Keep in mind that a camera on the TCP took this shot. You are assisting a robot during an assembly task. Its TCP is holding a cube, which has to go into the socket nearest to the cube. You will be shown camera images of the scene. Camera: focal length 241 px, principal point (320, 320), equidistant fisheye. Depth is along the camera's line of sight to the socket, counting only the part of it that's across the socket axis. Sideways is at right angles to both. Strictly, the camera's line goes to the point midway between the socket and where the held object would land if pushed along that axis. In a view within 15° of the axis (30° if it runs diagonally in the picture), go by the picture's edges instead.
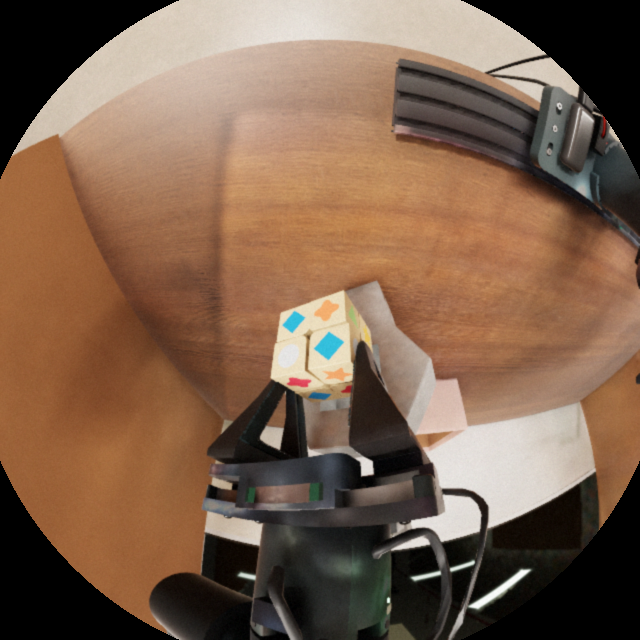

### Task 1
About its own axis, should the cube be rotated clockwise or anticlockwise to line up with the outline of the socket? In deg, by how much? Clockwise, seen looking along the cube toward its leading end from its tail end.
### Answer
clockwise, 0.5 deg
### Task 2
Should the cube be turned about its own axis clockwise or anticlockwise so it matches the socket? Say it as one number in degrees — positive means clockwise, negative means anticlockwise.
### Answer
0.5
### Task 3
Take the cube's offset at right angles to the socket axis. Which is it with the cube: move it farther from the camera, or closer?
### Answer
Move it farther from the camera, 2 mm.
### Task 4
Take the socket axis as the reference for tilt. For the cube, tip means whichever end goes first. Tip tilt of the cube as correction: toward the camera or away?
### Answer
As correction, the tip should be tilted 4.4° toward the camera.
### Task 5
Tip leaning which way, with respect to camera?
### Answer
Away from the camera.
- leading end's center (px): (342, 366)
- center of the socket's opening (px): (349, 377)
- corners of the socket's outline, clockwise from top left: (323, 357), (378, 343), (383, 401), (319, 411)
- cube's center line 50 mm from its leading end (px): (307, 333)
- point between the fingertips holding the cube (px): (326, 358)
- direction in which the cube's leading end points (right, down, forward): [0.47, 0.54, 0.70]
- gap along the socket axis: 20 mm
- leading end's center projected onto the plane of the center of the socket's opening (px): (352, 378)
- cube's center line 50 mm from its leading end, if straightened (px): (307, 327)
